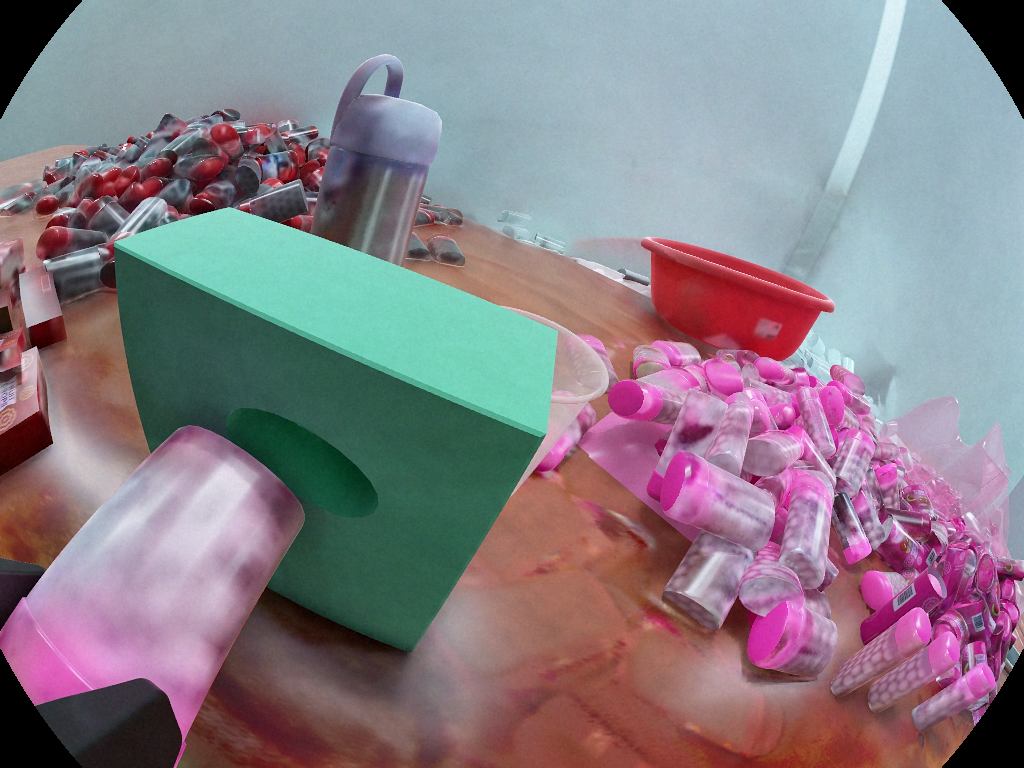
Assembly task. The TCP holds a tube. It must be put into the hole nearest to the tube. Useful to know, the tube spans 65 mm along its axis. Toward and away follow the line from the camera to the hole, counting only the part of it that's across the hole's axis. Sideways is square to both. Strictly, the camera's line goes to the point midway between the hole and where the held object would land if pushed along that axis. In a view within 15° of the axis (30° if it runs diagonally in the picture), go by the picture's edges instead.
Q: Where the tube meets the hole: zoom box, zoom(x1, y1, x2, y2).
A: zoom(110, 320, 470, 680)
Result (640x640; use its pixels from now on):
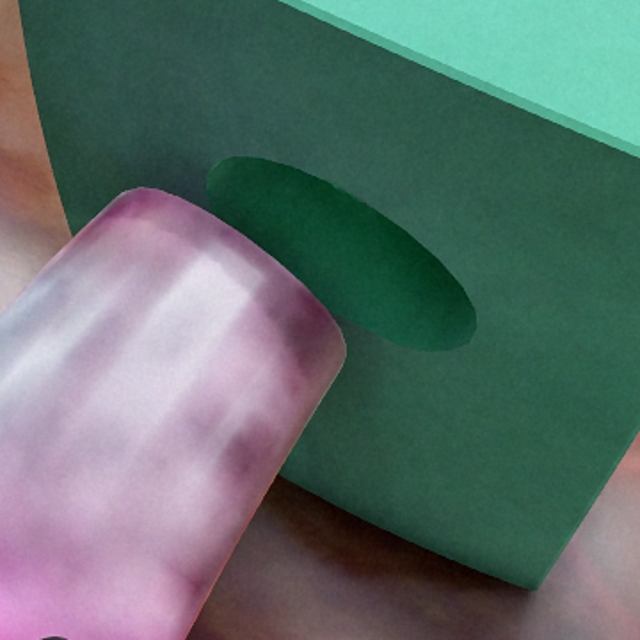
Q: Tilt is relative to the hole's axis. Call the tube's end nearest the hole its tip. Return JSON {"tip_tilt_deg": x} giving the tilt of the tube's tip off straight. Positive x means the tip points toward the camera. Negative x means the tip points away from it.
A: {"tip_tilt_deg": 2}
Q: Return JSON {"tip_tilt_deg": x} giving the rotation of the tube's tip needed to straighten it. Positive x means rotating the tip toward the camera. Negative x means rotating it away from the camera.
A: {"tip_tilt_deg": -2}
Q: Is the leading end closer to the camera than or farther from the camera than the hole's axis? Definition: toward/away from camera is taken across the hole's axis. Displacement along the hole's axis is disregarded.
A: farther
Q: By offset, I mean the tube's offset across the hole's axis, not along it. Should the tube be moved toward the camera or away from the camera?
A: toward the camera
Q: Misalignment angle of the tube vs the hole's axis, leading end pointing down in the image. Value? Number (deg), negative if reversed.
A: -1
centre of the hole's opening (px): (329,253)
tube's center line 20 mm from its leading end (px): (121,396)
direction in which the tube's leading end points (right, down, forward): [0.16, -0.52, 0.84]
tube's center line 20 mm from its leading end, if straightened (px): (119,393)
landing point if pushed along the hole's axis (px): (248,242)
